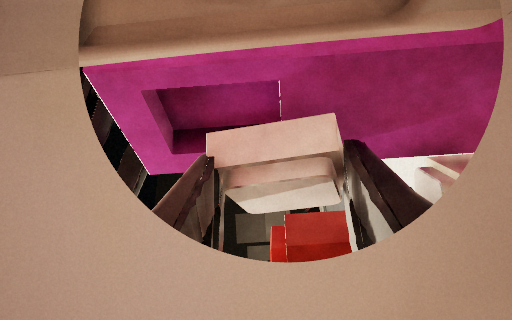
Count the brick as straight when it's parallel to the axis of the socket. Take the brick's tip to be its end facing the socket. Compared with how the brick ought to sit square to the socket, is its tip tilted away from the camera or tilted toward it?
Toward it
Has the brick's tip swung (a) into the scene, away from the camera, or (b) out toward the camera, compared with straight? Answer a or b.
b
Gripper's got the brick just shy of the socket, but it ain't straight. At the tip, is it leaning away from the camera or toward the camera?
Toward
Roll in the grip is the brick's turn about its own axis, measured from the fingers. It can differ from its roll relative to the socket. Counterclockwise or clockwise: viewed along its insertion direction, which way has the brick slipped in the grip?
It has slipped counterclockwise in the grip.
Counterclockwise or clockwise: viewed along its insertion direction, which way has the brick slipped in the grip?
It has slipped counterclockwise in the grip.
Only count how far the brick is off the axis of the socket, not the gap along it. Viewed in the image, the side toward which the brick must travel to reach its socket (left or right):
Left
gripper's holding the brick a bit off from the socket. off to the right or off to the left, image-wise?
to the right
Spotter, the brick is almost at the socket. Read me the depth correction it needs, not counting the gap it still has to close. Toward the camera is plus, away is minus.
+4 mm
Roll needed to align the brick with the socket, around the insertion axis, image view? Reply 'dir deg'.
cw 11
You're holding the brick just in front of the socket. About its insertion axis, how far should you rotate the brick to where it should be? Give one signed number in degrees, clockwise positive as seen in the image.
+11°
